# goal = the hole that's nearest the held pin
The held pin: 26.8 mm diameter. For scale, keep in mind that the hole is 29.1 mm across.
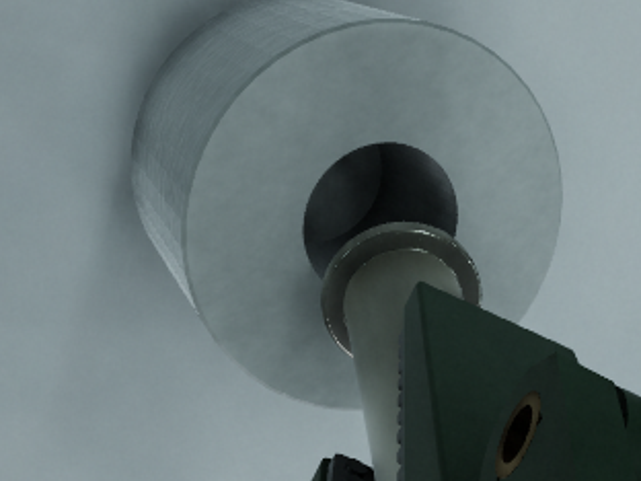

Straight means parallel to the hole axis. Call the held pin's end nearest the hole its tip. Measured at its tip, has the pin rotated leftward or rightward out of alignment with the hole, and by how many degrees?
Rightward, 14°
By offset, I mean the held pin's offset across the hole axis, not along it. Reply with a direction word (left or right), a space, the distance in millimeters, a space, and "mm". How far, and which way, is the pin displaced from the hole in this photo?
left 1.0 mm
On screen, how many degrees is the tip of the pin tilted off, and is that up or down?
8°, up
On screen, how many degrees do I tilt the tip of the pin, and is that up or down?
8°, down
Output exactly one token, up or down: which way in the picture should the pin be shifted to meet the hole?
up
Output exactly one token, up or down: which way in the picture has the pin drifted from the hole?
down
